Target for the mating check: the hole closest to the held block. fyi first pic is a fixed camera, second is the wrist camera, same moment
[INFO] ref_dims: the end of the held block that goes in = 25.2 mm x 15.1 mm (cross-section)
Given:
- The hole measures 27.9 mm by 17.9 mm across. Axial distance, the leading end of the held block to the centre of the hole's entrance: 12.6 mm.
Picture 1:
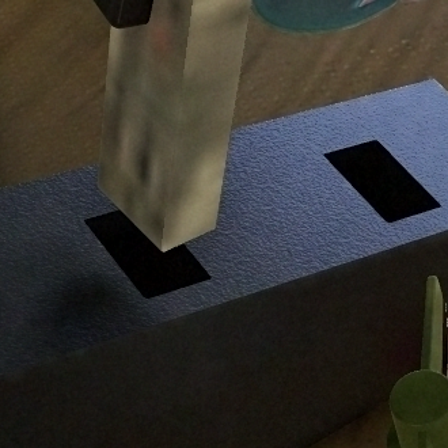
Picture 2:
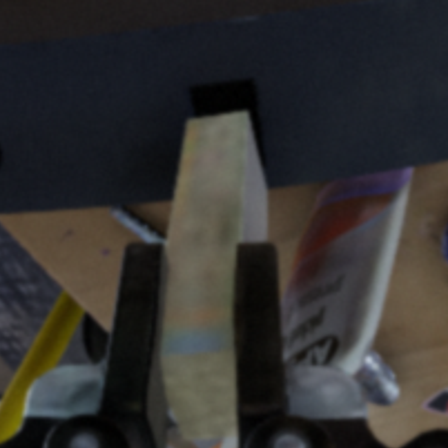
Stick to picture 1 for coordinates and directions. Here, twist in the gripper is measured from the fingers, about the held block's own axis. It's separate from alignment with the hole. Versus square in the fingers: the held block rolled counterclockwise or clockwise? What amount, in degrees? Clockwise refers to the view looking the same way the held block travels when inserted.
Counterclockwise, 10°
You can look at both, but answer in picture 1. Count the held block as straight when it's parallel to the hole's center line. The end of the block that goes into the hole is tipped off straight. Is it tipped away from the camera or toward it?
away
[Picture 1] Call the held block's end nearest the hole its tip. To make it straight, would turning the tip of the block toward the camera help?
Yes
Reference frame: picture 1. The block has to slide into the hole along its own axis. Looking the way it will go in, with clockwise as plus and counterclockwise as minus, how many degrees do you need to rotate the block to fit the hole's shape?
+5°
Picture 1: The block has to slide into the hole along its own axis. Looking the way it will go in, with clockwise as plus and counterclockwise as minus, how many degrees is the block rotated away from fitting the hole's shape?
-5°
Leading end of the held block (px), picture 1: (156, 207)
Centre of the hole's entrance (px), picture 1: (147, 249)
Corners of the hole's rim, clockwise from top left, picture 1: (82, 219), (149, 201), (212, 278), (145, 299)
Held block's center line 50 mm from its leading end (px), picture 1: (176, 25)
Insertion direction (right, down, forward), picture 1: [-0.23, 0.72, 0.66]
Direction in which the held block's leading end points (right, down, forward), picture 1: [-0.15, 0.70, 0.70]
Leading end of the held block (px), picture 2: (227, 156)
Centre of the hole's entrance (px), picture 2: (226, 128)
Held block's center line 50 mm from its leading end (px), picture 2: (214, 298)
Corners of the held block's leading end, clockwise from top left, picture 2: (186, 118), (247, 109), (267, 191), (209, 199)
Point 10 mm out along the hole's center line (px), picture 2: (227, 150)
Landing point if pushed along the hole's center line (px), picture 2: (226, 128)
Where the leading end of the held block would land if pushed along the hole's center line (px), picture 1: (147, 249)
